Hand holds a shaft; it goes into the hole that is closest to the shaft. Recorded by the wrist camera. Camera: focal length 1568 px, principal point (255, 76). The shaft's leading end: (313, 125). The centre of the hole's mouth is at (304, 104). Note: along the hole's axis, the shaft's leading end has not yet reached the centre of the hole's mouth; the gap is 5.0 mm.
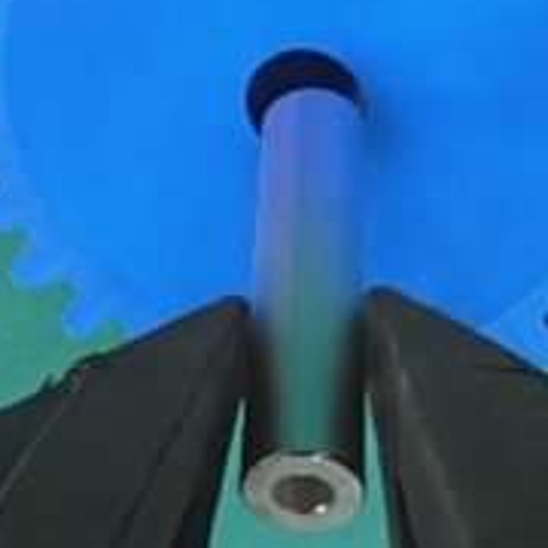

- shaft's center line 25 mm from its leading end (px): (308, 276)
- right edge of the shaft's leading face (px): (362, 133)
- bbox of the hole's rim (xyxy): [249, 52, 361, 154]
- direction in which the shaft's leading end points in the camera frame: [0.05, -0.62, 0.78]
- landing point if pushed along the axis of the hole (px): (318, 107)
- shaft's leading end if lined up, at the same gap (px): (299, 121)
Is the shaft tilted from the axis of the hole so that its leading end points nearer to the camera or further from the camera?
nearer
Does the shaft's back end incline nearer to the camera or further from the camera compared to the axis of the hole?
further
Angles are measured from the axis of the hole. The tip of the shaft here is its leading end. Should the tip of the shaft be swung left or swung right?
It should be swung right.
